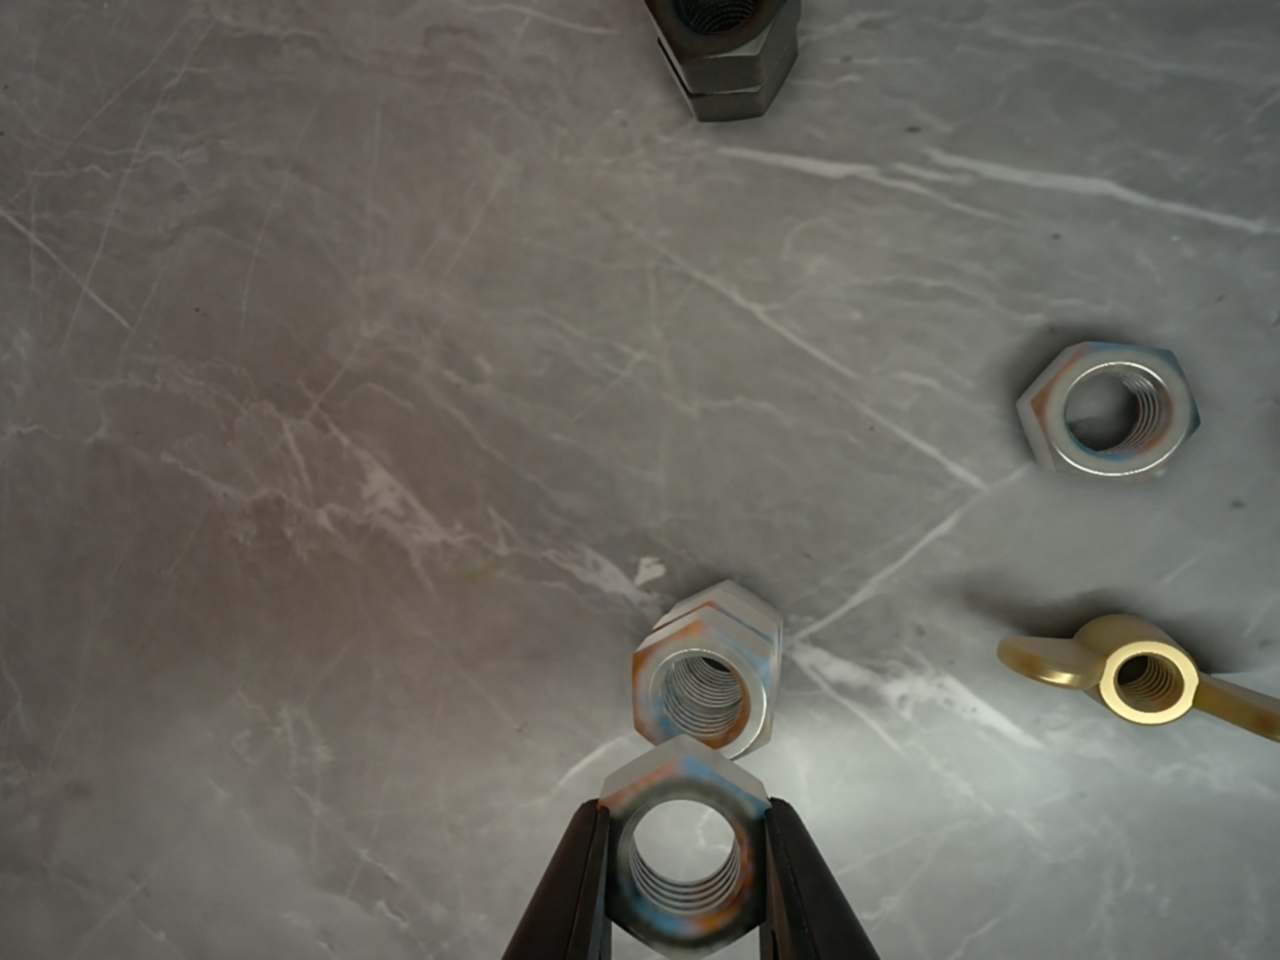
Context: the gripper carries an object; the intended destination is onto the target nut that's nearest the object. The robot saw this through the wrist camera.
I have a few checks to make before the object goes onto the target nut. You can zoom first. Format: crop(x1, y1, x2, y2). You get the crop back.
crop(550, 520, 990, 960)
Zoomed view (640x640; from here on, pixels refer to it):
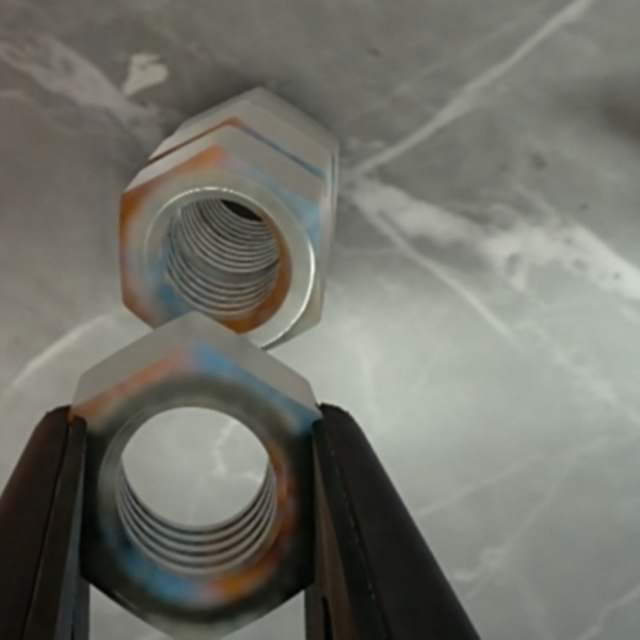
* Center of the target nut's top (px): x=214, y=263
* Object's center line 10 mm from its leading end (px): x=195, y=486
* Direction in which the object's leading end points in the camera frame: [0.05, 0.10, 0.99]
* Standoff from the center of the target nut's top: 15.3 mm
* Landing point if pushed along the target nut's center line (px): x=219, y=368
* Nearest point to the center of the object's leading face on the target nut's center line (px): x=187, y=322
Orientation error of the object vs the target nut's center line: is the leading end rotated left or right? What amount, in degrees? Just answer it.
Left, 8 deg
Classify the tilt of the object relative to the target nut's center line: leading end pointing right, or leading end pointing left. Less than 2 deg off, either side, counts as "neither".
Left
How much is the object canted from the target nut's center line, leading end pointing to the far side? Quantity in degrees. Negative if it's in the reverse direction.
+14
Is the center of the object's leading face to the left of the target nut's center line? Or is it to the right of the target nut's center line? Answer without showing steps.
Right
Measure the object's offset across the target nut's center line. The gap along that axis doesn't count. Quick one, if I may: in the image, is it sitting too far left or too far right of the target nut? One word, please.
right
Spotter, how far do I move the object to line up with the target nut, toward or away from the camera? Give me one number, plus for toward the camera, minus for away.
+11.4 mm
